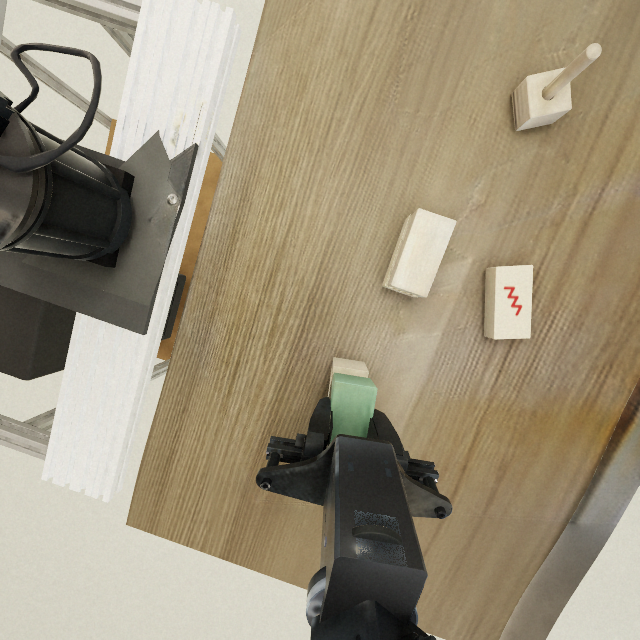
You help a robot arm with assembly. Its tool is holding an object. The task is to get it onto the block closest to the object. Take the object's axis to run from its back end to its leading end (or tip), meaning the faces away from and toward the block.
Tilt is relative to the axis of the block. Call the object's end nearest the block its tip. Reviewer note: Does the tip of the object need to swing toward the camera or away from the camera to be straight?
The tip needs to swing 5° toward the camera.

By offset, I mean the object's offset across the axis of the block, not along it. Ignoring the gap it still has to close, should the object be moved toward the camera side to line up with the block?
Yes
